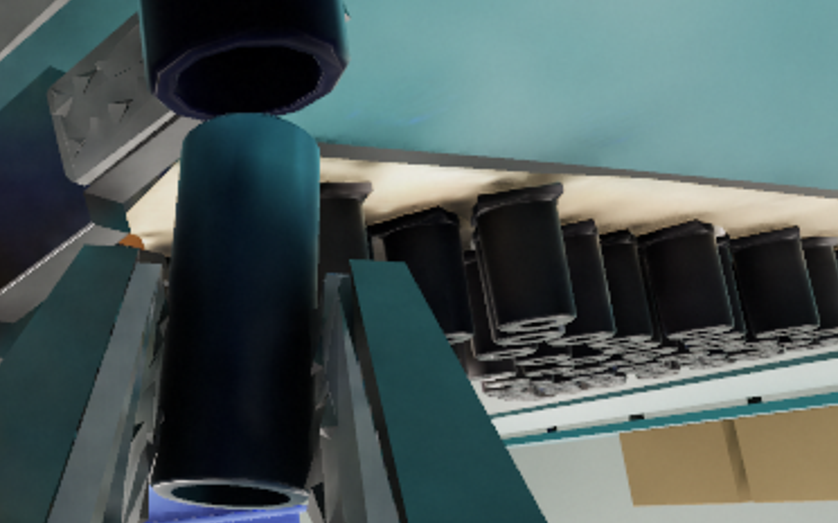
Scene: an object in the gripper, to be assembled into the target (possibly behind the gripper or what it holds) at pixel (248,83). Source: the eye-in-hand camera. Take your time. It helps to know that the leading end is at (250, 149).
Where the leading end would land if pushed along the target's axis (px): (243, 79)

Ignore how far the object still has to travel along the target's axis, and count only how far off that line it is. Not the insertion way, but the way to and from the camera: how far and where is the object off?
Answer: 1.1 mm too close to the camera

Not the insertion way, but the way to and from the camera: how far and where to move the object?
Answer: 1.1 mm farther from the camera
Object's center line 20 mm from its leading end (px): (238, 358)

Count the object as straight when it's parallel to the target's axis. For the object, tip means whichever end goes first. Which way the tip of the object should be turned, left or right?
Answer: It should be turned to the left.

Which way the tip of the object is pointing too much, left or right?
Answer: It points too much to the right.
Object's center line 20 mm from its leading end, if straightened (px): (275, 367)

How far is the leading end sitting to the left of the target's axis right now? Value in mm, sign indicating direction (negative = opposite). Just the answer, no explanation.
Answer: 0.5

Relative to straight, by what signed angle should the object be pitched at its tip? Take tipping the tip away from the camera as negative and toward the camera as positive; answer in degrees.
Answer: +11°
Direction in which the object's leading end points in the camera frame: [0.06, -0.91, 0.41]
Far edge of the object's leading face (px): (253, 184)
